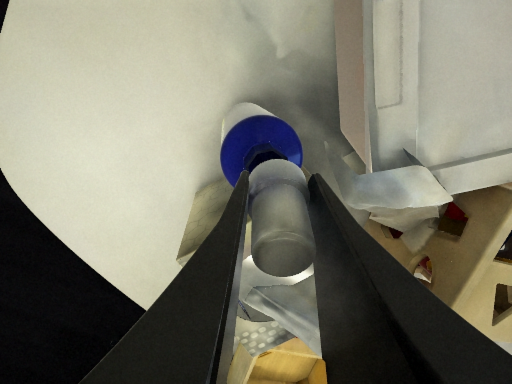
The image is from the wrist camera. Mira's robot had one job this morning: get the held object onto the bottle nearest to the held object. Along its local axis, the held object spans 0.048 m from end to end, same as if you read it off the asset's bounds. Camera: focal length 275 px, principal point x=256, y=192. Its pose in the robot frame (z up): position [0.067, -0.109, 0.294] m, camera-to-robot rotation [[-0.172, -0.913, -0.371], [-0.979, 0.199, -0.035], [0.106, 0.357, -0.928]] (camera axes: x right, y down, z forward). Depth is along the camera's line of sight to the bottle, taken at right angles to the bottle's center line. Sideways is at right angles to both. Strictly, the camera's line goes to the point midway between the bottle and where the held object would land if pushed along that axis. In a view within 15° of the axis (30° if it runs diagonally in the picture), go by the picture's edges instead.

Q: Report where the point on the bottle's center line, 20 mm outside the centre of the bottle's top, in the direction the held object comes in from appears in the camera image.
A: x=274, y=183

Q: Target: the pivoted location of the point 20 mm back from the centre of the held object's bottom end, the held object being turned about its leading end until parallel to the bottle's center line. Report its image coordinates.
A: x=284, y=201

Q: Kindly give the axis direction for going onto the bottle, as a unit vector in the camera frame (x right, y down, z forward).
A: [-0.11, -0.36, 0.93]

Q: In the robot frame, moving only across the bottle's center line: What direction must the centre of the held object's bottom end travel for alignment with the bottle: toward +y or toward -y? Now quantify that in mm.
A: 1.9 mm +y

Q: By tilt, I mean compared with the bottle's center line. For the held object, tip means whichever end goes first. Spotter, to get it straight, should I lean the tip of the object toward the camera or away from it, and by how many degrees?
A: Away from the camera, 7°

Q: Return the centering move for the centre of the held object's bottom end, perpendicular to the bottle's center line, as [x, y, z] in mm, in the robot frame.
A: [5.0, 1.9, 0.0]

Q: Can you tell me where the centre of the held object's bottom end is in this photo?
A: x=276, y=185

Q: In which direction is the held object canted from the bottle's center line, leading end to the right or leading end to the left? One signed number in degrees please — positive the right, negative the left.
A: 11

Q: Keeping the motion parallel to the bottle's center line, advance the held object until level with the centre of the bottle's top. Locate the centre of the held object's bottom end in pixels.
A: x=273, y=178

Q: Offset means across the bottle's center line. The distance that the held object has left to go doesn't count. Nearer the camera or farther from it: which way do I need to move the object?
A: Nearer the camera.

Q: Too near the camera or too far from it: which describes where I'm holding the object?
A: Too far from it.

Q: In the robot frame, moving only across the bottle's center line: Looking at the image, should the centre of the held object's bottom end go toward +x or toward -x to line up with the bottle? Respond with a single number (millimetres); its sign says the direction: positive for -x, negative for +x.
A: -5.0

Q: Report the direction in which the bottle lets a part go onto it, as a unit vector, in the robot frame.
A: [0.00, 0.00, -1.00]

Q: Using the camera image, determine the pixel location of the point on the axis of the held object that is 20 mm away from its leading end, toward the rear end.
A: x=279, y=209

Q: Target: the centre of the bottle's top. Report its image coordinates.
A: x=268, y=170

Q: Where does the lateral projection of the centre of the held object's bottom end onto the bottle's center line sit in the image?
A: x=271, y=176
